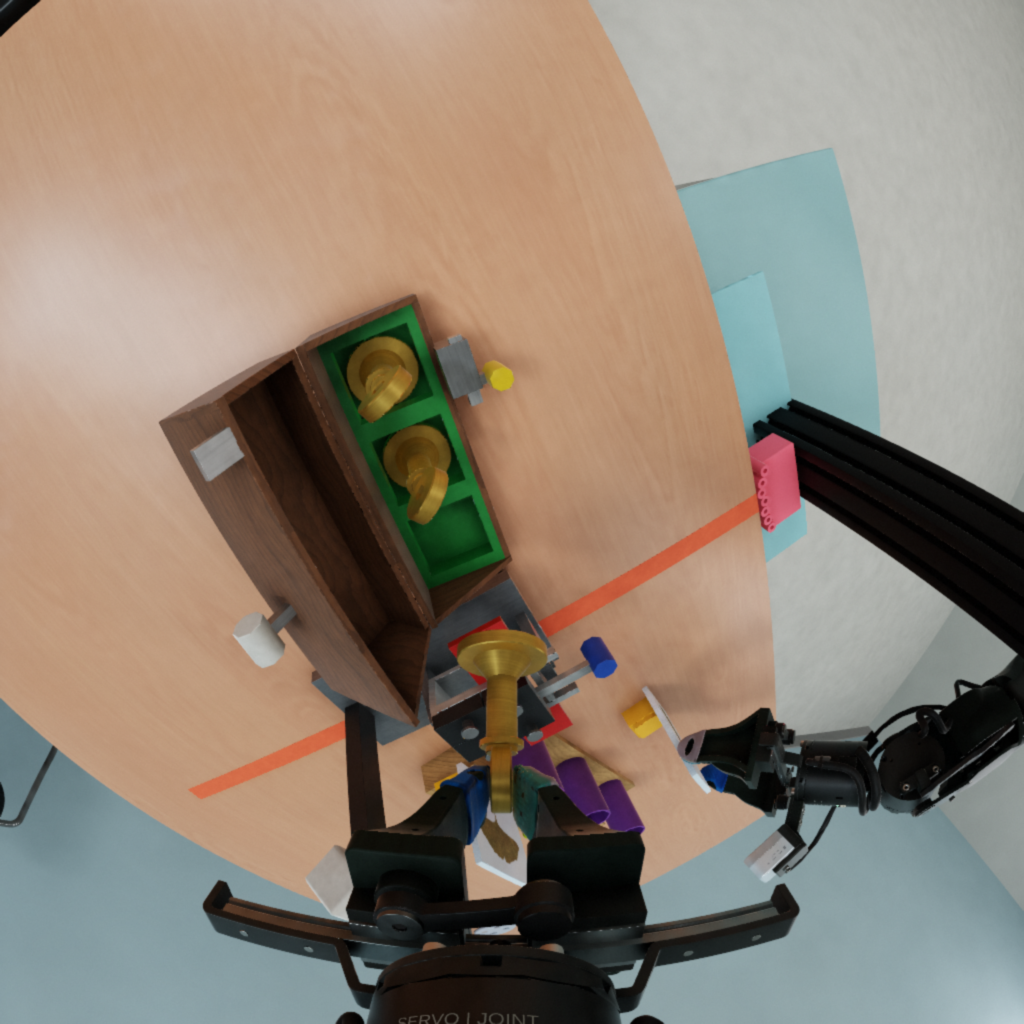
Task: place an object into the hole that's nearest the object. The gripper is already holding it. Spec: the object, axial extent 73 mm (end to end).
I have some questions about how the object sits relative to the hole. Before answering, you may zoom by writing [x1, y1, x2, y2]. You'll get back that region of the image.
[350, 390, 830, 870]
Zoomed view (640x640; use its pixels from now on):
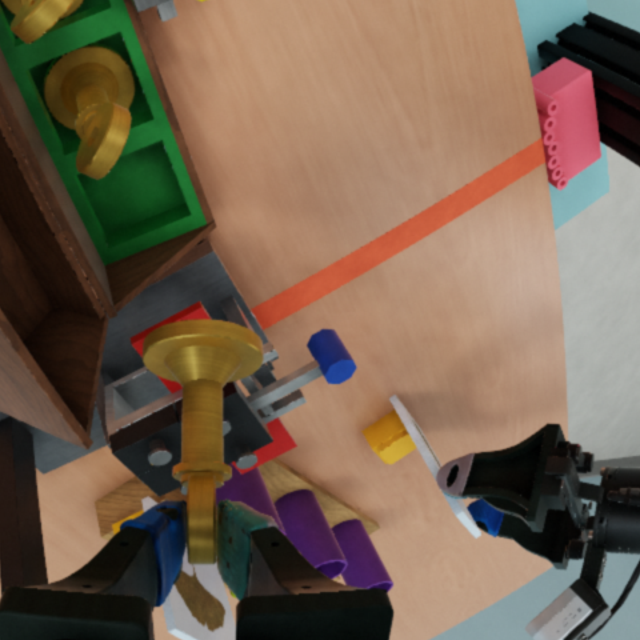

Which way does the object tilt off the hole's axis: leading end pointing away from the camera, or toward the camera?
Toward

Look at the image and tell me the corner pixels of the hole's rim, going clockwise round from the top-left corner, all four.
(72, 175), (162, 139), (191, 214), (108, 248)

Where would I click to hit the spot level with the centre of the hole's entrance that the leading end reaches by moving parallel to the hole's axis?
(147, 195)

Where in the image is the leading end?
(202, 346)

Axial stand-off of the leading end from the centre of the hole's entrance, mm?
105.6 mm

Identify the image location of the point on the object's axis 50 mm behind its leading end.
(202, 491)

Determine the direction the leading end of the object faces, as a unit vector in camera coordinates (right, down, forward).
[0.00, -0.75, 0.66]

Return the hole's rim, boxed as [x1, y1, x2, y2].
[72, 139, 191, 248]

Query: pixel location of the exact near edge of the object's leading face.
(187, 319)

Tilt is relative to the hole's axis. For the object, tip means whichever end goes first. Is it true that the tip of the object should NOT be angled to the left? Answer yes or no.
no

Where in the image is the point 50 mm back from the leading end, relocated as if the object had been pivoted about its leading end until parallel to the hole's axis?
(246, 459)

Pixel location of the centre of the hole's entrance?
(134, 196)

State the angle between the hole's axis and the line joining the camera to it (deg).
30 degrees

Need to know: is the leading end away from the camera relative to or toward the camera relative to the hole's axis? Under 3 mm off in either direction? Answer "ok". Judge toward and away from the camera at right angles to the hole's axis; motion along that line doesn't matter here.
ok

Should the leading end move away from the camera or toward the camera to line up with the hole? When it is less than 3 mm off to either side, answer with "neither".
neither

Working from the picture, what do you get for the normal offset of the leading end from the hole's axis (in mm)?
6.2 mm
